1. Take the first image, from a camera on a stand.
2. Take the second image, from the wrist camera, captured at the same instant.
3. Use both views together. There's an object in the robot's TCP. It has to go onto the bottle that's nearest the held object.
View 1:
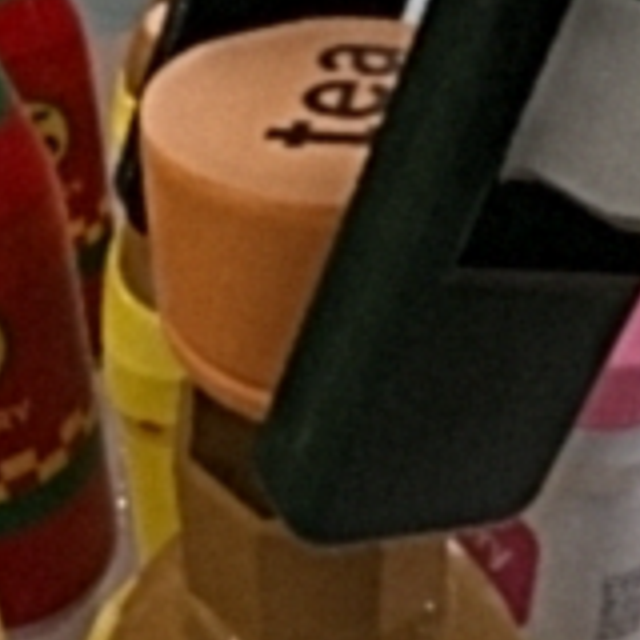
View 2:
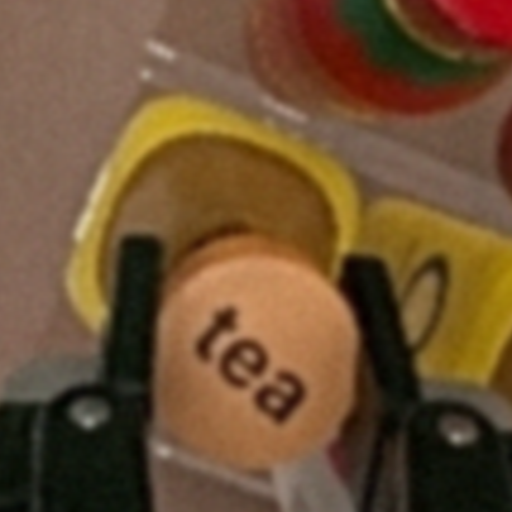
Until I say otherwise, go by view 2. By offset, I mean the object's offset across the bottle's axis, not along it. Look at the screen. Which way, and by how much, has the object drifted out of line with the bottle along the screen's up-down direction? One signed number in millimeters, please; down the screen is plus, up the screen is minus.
+4.1 mm
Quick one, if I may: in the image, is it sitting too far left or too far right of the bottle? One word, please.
right
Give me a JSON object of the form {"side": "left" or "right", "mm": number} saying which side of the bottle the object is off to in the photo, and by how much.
{"side": "right", "mm": 1.5}
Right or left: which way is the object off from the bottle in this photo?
It's off to the right.
